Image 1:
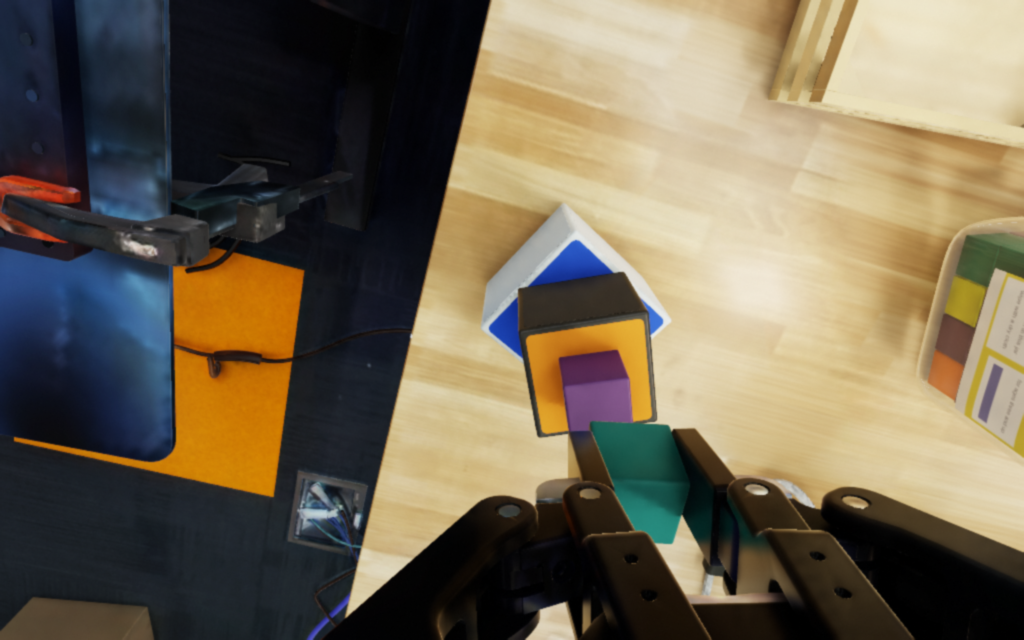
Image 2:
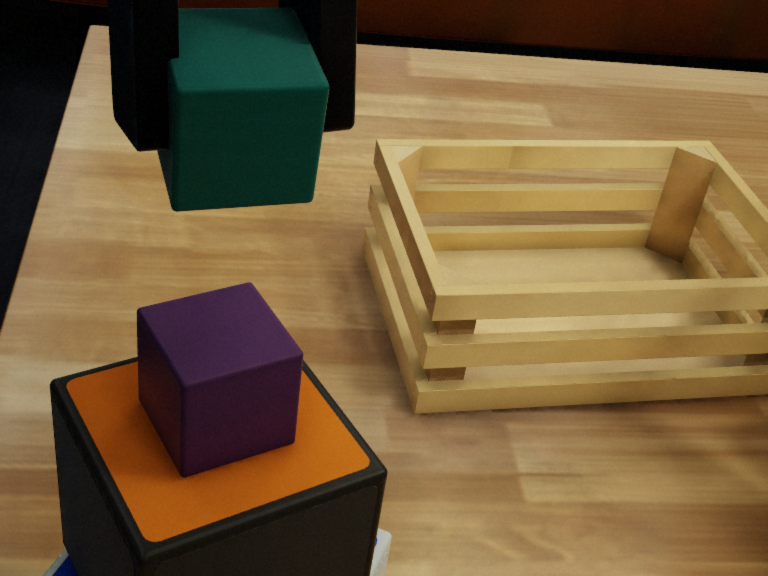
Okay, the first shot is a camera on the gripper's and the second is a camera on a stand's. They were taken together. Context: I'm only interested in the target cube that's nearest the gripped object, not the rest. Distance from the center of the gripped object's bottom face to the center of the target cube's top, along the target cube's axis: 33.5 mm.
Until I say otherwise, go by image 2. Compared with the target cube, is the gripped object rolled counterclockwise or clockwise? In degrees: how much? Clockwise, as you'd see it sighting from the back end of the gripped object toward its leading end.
12° clockwise

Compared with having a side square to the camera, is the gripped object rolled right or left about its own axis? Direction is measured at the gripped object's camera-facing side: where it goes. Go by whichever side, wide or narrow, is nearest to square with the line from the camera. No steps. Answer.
right

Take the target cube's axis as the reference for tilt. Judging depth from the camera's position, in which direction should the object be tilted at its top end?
Away from the camera's position

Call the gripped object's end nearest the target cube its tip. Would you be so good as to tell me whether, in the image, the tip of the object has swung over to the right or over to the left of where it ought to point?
It has swung 2° over to the left.

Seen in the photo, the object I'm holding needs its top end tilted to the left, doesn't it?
Yes

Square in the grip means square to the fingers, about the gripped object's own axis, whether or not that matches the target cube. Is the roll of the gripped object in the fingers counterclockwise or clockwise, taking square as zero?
clockwise

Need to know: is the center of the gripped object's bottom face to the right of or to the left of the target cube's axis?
right

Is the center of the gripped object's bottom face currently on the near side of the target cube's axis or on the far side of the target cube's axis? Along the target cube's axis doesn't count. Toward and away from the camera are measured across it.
far side
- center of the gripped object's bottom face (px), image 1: (623, 451)
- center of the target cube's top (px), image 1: (599, 410)
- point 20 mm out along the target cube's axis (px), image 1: (607, 441)
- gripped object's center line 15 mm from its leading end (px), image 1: (631, 486)
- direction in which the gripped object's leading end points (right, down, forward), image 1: [0.01, -0.49, 0.87]
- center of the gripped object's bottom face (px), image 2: (230, 165)
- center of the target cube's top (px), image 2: (219, 329)
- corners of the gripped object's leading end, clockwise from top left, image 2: (150, 127), (282, 121), (314, 204), (171, 214)
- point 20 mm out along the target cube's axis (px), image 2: (222, 245)
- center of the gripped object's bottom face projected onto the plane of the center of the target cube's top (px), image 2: (224, 309)
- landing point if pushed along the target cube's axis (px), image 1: (607, 397)

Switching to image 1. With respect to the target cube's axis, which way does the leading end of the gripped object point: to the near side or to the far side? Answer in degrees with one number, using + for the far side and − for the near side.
-6
